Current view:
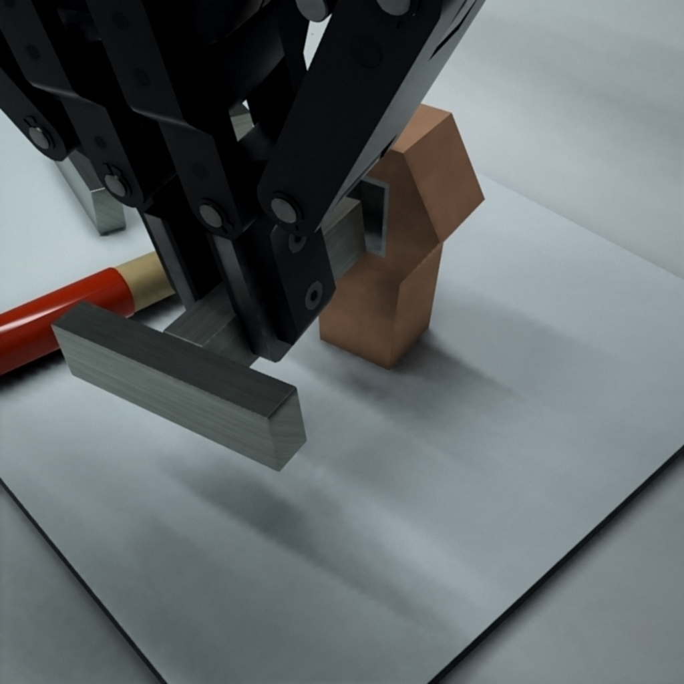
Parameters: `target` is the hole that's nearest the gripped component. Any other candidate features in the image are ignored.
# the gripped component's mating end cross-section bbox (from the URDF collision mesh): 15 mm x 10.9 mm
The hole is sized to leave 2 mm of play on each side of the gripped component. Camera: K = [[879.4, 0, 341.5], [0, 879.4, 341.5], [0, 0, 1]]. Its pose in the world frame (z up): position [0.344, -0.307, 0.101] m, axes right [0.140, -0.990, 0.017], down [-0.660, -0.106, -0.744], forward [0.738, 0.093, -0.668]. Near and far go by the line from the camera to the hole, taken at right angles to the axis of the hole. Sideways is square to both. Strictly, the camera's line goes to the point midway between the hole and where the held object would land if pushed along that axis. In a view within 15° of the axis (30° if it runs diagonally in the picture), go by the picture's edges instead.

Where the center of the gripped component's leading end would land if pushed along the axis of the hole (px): (358, 210)
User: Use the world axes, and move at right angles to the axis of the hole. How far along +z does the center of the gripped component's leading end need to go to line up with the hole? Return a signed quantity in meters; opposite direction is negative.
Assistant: -0.0002
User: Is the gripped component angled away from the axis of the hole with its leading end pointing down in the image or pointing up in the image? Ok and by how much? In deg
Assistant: 2° up
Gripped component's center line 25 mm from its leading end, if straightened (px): (287, 271)
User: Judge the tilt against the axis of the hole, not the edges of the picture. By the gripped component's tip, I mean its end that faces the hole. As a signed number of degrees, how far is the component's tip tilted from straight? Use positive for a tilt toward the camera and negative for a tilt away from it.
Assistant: +3°
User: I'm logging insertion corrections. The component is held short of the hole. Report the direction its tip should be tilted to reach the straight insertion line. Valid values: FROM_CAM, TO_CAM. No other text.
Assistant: FROM_CAM
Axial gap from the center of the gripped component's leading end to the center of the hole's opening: 0.0056 m
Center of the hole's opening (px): (357, 211)
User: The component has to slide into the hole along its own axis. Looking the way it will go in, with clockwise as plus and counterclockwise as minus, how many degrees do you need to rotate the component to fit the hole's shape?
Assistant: +6°
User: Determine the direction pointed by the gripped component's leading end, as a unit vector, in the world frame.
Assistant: [0.90, -0.43, 0.06]
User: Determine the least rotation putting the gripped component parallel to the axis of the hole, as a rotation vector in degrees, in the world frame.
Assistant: [1, 3, 0]
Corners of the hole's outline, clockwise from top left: (334, 169), (384, 188), (381, 251), (333, 232)
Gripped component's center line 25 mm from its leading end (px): (286, 276)
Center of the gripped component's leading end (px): (346, 221)
